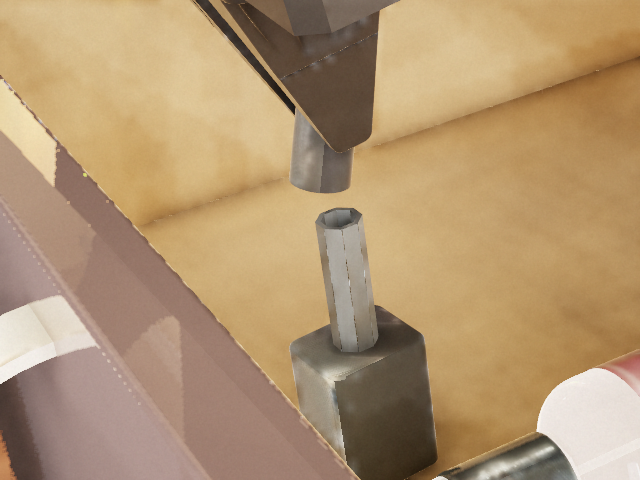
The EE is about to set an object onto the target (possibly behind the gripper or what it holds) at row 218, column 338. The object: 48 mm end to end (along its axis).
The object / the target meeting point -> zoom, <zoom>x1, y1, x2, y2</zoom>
<zoom>230, 100, 380, 250</zoom>
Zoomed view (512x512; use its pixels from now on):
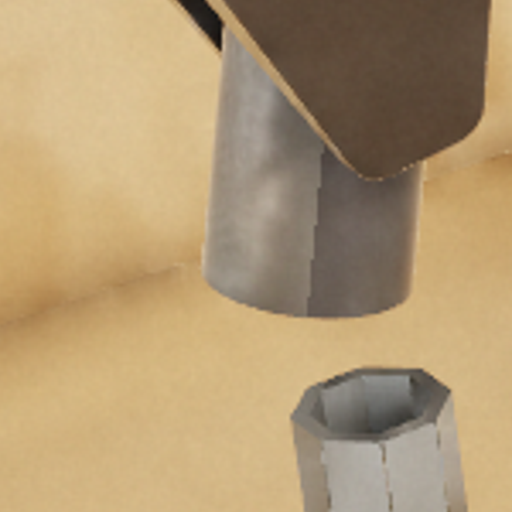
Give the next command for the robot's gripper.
Tilt the object's upper end 13 degrees left and 4 degrees closer to the camera, pivoting on its lower end. Shift the object 3.6 mm right and 9.3 mm closer to the camera. Then push it straight on.
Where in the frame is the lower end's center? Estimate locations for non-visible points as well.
(307, 277)
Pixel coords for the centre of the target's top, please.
(370, 403)
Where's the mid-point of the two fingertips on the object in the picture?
(341, 106)
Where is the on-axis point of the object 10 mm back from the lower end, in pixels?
(318, 160)
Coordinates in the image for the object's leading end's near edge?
(314, 318)
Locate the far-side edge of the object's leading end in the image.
(300, 237)
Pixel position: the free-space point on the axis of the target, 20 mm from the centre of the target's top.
(338, 178)
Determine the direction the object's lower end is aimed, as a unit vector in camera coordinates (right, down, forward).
[-0.09, 0.91, 0.41]
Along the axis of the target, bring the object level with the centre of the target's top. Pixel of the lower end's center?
(318, 356)
